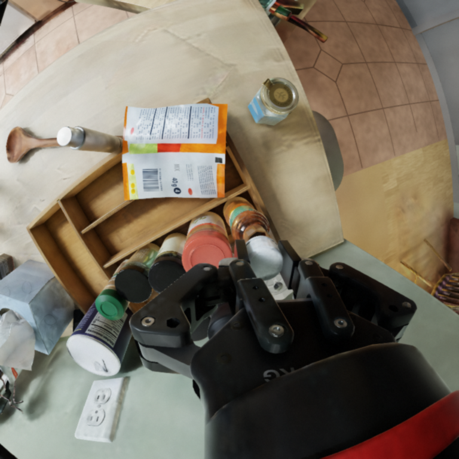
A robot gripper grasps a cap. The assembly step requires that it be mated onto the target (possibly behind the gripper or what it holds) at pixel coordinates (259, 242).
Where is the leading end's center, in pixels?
[260, 253]

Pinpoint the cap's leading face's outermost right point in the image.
[278, 253]

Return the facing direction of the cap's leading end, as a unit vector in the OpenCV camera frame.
[-0.04, -0.28, 0.96]

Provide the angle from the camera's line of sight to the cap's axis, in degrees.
25

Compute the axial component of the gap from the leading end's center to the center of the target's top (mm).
35.4

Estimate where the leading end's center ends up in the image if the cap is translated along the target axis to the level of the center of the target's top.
[251, 239]

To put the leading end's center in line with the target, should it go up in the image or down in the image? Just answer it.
down

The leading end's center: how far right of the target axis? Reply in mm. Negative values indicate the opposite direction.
-7.6
